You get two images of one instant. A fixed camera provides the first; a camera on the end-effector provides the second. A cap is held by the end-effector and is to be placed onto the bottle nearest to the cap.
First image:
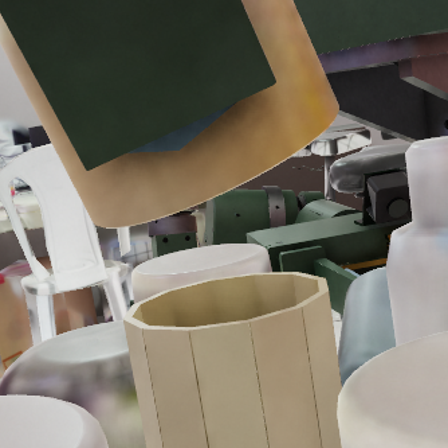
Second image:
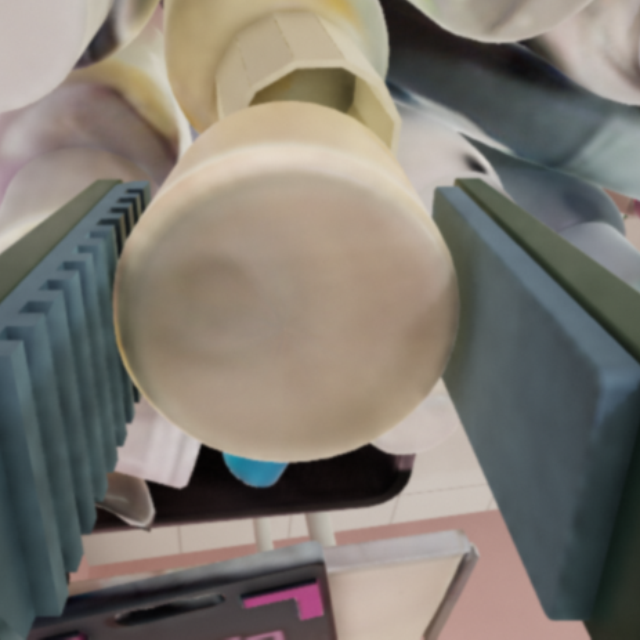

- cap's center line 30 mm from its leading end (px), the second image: (290, 318)
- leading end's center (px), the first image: (215, 163)
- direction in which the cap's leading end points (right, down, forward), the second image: [-0.01, -0.36, 0.93]
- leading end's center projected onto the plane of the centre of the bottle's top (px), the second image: (269, 159)
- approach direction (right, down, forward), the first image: [0.15, 0.97, 0.17]

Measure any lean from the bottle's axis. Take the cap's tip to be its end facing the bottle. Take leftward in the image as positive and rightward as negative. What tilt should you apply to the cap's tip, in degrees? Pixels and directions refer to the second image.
4°

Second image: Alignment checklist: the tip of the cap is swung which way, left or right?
right
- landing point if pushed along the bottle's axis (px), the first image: (238, 309)

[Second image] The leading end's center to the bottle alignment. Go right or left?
right

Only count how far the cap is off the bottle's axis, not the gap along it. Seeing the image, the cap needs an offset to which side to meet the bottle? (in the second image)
The right
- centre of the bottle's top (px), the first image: (226, 298)
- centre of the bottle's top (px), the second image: (314, 146)
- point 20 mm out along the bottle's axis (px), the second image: (338, 203)
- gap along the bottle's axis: 22.4 mm
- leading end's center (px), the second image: (288, 227)
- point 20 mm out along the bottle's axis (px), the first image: (207, 176)
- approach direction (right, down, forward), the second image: [-0.16, -0.59, 0.79]

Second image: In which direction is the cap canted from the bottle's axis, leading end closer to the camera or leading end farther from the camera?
farther

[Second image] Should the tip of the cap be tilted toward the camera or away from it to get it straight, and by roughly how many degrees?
Toward the camera, 17°

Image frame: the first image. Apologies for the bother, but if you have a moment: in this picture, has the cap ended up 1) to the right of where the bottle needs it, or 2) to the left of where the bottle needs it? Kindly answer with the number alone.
1

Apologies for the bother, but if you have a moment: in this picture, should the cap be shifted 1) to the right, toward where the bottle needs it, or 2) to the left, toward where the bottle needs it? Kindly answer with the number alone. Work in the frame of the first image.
2
